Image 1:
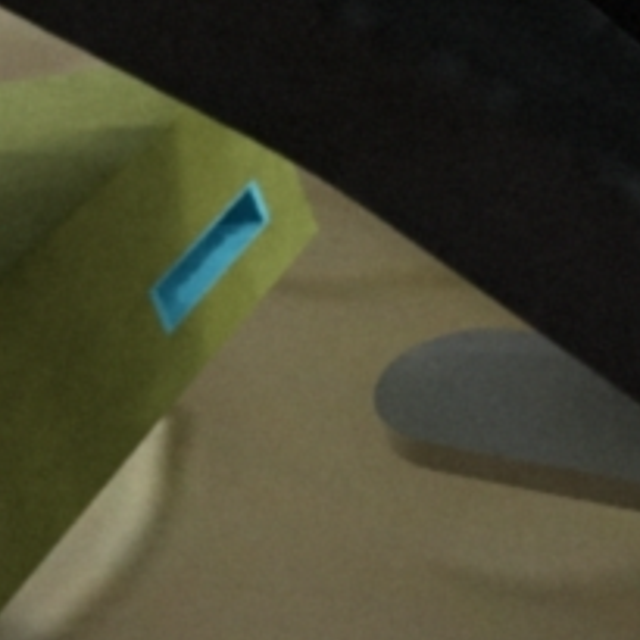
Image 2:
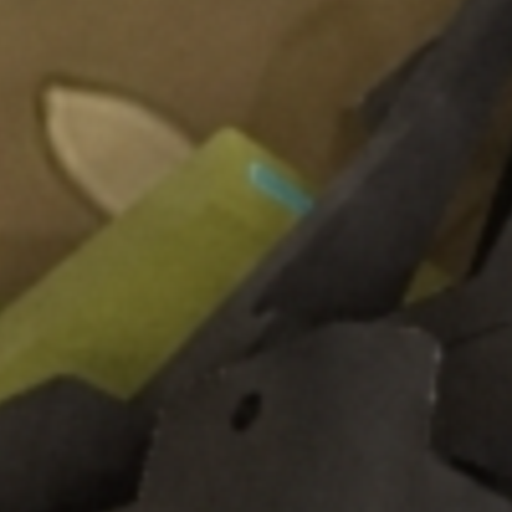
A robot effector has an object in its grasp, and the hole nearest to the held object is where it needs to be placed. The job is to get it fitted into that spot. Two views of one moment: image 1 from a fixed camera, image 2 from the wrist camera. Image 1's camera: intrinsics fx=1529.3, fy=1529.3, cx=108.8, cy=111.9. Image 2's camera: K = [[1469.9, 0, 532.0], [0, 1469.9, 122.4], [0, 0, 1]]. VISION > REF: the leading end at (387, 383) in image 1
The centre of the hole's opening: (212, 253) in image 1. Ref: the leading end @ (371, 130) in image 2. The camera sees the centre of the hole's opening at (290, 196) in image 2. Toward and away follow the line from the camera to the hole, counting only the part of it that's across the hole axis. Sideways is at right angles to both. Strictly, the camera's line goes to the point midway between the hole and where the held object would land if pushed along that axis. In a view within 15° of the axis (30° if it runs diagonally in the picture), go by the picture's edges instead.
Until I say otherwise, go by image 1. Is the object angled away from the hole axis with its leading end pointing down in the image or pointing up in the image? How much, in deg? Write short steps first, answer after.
Leading end at (387, 383)
10 mm back along its center line: (558, 410)
If it were straight, that would be at (557, 386)
The difference has a component of 24.0 px down in the image
At about 19.69 px/mm, that's 24.0 / 19.69 = 1.2 mm
Its back end leans asin(1.2 / 10) = 7° that way, so its leading end points up in the image
Answer: 7° up
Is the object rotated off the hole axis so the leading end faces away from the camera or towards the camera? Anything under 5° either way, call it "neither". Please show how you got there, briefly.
If it were straight, the object would be seen about 60° from end-on
It's seen about 61° from end-on
Its back end leans 61 - 60 = 1° away from the camera, so its leading end points towards the camera
Answer: neither
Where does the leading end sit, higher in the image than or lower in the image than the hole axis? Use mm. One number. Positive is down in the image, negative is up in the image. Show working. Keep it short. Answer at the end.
Leading end at (387, 383), hole at (212, 253)
Gap along the axis ≈ 11.3 mm
Pushed straight in, it lands at (224, 379)
Its miss has a component of 126.4 px down in the image
Scale that way ≈ 16.62 px/mm
Offset = 126.4 / 16.62 = 7.6 mm
Answer: 7.6
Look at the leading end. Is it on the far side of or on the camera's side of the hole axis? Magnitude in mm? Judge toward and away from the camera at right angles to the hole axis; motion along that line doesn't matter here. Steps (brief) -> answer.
Image 1: leading end at (387, 383), hole at (212, 253)
Image 2: leading end at (371, 130), hole at (290, 196)
Let g be the gap along the axis, d the offset away from image 1's camera, and s the offset downward in image 1
s ≈ 7.6 mm
In image 1 it looks 9.4 mm out along the axis: 0.8 g + 0.6 d - 0.03 s = 9.4
In image 2 it looks -0.3 mm across the axis (down is positive): -1.0 d + 0.08 s = -0.3
Solving: g = 11.4 mm, d = 0.9 mm
Answer: 0.9 mm to the far side
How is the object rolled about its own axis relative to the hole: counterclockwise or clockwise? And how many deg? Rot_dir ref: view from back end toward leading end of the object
2° clockwise
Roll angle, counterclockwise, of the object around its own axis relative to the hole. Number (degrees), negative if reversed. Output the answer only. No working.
-2
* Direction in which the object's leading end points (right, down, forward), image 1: [-0.77, -0.03, 0.64]
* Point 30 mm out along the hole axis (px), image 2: (452, 70)
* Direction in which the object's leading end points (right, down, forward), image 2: [-0.76, 0.57, 0.32]
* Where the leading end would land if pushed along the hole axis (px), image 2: (314, 174)
